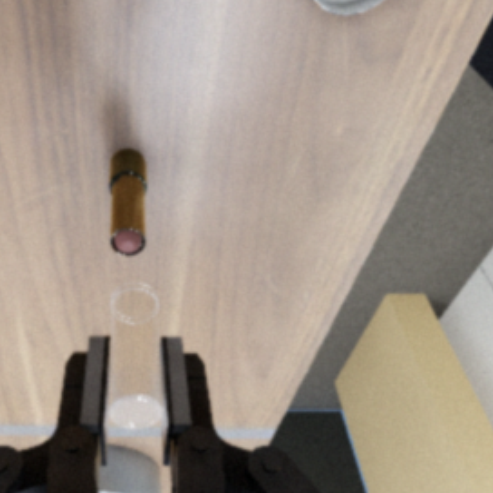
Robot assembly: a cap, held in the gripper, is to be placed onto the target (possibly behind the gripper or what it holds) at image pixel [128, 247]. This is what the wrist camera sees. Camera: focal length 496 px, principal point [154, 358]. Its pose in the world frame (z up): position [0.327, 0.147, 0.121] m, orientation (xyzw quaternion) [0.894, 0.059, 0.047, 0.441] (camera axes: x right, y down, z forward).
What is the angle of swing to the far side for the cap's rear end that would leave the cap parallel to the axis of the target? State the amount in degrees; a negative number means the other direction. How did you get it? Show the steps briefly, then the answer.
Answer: If it were straight, the cap would be seen about 46° from end-on
It's seen about 41° from end-on
Its rear end leans 46 - 41 = 5° to the near side, so its leading end points to the far side
=> 5

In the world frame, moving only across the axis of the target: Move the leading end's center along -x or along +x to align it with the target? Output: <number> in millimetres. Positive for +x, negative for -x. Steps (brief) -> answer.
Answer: Move right ≈ -2.4 mm, along [0.99, 0.12, 0.00]
Move to the far side ≈ 0.1 mm, along [0.12, -0.99, 0.00]
x: -2.4 × 0.99 + 0.1 × 0.12 = -2.4 mm
=> -2.4

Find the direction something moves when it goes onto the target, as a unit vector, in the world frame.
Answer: [0.00, 0.00, -1.00]

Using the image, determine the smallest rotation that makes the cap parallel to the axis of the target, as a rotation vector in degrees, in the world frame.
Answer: [4, 1, 0]

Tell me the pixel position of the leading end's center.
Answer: [134, 301]

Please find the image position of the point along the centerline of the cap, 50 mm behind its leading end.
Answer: [135, 407]

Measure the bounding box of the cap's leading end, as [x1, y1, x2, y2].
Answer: [110, 282, 158, 318]

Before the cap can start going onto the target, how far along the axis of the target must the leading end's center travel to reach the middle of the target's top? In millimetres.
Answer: 31.3 mm

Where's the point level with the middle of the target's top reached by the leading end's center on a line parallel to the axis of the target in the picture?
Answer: [133, 247]

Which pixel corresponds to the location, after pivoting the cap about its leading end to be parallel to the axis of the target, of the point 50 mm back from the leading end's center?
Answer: [135, 414]

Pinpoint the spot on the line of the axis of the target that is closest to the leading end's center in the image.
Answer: [128, 301]

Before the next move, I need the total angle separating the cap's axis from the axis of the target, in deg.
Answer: 4°
